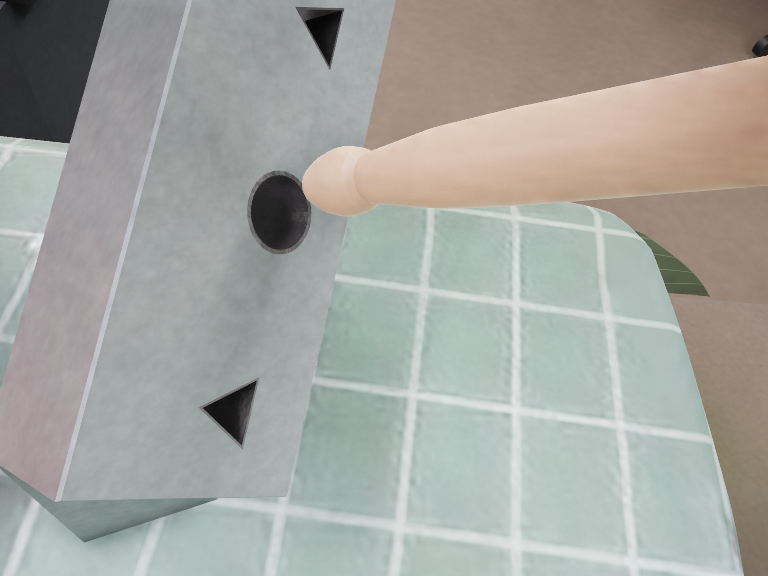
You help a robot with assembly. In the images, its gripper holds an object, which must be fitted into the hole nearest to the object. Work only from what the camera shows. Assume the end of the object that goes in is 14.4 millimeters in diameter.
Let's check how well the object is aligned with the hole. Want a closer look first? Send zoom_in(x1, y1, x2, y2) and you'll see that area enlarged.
zoom_in(200, 50, 610, 460)
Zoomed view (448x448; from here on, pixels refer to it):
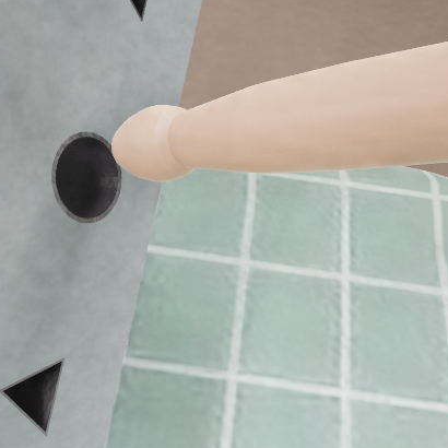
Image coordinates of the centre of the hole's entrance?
(88, 177)
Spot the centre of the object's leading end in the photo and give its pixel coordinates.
(124, 149)
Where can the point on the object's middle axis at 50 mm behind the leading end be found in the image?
(334, 119)
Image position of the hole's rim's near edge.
(55, 178)
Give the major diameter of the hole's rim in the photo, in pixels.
82 px
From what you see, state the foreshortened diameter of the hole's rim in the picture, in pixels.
62 px
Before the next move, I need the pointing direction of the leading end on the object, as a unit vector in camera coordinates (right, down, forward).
[-0.71, -0.02, 0.70]
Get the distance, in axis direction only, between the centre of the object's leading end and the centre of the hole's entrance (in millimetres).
12.9 mm
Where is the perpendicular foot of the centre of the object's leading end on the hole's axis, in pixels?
(129, 177)
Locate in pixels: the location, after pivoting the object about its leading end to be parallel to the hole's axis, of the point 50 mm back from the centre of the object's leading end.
(345, 141)
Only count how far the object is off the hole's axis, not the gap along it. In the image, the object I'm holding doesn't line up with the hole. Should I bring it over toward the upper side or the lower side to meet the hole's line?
lower
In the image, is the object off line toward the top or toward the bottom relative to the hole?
Toward the top
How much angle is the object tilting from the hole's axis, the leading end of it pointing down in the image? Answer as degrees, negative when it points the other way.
4
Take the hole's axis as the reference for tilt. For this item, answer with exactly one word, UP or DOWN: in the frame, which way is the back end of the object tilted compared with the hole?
UP
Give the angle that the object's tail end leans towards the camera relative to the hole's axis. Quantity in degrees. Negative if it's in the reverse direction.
4
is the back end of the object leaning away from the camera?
no
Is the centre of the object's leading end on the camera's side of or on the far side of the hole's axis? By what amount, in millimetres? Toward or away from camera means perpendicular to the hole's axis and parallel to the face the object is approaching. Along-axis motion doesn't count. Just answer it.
camera's side, 1.3 mm
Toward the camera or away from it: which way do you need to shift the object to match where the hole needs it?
Away
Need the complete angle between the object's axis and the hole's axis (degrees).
5°
